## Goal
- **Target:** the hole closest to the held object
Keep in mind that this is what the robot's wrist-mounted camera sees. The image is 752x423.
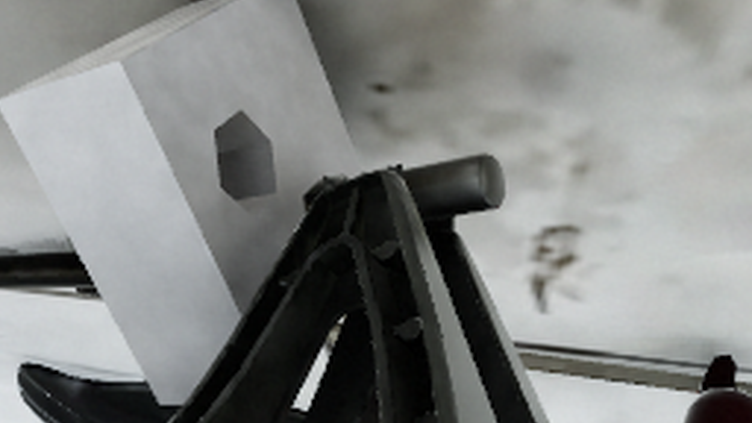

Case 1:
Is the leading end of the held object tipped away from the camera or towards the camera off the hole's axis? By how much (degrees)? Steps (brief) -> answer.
If it were straight, the held object would be seen about 58° from end-on
It's seen about 54° from end-on
Its tail end leans 58 - 54 = 4° towards the camera, so its leading end points away from the camera
Final answer: away, 4°
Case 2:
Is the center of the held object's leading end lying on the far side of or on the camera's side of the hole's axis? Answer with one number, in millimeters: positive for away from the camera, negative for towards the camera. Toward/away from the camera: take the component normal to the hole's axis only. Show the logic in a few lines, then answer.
Leading end at (319, 213), hole at (247, 162)
Gap along the axis ≈ 6.9 mm
Pushed straight in, it lands at (285, 218)
Its miss has a component of 27.6 px away from the camera
Scale that way ≈ 3.53 px/mm
Offset = 27.6 / 3.53 = 7.8 mm
Final answer: 7.8
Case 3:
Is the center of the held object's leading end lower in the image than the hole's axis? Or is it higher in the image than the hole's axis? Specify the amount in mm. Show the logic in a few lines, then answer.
Leading end at (319, 213), hole at (247, 162)
Gap along the axis ≈ 6.9 mm
Pushed straight in, it lands at (285, 218)
Its miss has a component of 62.0 px down in the image
Scale that way ≈ 6.06 px/mm
Offset = 62.0 / 6.06 = 10.2 mm
Final answer: lower, 10.2 mm
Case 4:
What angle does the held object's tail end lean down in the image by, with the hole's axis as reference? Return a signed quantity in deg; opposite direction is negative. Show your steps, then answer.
Leading end at (319, 213)
30 mm back along its center line: (485, 181)
If it were straight, that would be at (492, 185)
The difference has a component of 5.4 px up in the image
At about 6.91 px/mm, that's 5.4 / 6.91 = 0.8 mm
Its tail end leans asin(0.8 / 30) = 2° that way, so its leading end points down in the image
Final answer: -2
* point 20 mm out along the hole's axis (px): (354, 140)
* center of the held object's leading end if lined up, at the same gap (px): (282, 155)
